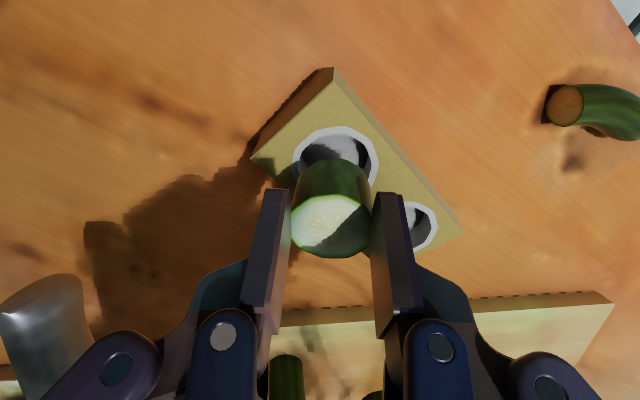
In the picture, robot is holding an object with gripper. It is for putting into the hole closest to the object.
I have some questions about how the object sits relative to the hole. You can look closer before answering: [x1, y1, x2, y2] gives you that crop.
[250, 110, 420, 280]
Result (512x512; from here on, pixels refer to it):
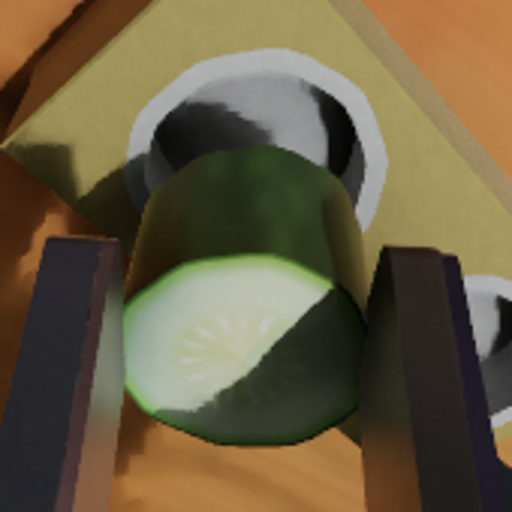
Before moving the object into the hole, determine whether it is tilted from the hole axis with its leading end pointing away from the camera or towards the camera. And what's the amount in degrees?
away, 1.0°
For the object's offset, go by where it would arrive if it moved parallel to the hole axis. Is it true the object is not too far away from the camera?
No
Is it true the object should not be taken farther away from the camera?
Yes
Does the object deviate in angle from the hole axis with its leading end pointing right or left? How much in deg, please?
right, 1.0°
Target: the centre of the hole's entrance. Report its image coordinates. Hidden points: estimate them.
(255, 173)
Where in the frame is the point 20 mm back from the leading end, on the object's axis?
(243, 343)
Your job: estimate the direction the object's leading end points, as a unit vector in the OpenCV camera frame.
[0.08, -0.61, 0.79]
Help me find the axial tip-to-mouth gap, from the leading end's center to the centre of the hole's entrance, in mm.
14.0 mm
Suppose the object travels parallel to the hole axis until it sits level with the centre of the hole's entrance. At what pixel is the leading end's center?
(252, 188)
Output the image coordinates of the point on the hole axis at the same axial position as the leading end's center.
(253, 229)
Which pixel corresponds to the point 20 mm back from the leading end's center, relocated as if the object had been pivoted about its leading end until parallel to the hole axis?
(246, 346)
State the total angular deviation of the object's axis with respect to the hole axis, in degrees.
1.4°
